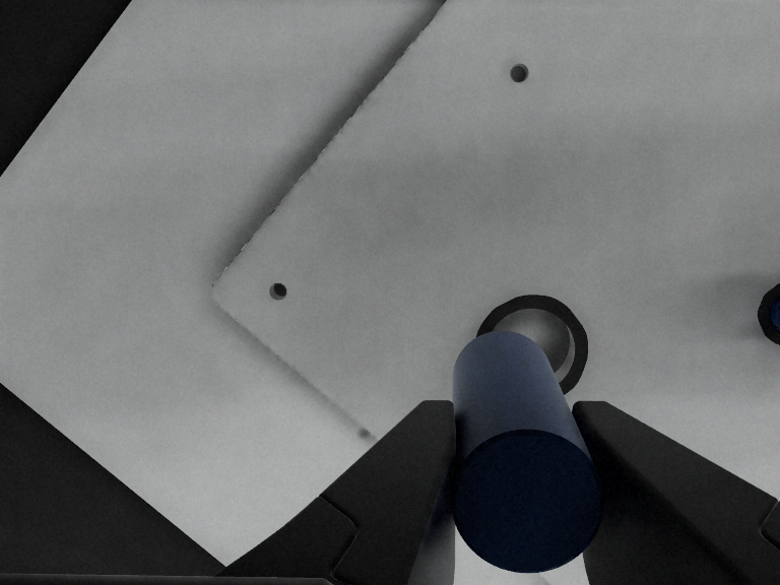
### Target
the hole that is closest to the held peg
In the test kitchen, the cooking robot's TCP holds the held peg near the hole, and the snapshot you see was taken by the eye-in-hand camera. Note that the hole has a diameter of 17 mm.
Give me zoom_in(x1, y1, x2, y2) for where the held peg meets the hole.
zoom_in(280, 185, 680, 585)
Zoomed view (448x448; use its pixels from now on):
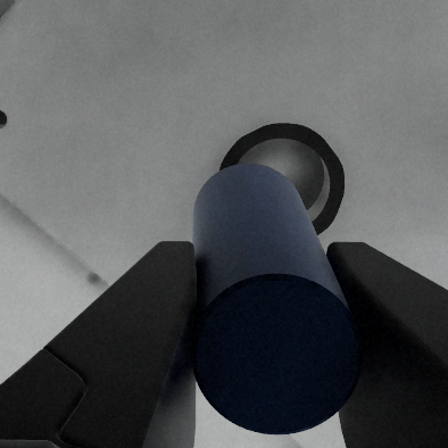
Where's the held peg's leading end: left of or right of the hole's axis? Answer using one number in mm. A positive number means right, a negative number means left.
-7.4
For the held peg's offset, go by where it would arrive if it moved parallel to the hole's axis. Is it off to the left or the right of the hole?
left
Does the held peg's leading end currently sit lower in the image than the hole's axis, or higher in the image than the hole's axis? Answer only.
higher
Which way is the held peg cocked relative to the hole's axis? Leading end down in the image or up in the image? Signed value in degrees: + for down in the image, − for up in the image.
+1
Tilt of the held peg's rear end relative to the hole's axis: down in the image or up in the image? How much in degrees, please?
1° up
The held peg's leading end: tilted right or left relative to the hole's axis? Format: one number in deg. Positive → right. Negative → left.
+1
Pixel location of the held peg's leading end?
(248, 216)
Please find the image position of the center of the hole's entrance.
(280, 186)
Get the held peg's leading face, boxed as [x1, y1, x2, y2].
[193, 162, 303, 269]
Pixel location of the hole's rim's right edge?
(331, 187)
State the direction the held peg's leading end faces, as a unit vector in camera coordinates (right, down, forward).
[0.08, -0.16, 0.98]
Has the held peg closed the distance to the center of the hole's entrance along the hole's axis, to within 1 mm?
no
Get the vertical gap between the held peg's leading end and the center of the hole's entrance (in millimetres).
27.2
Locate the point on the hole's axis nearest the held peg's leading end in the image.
(299, 232)
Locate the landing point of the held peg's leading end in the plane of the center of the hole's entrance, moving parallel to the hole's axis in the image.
(237, 173)
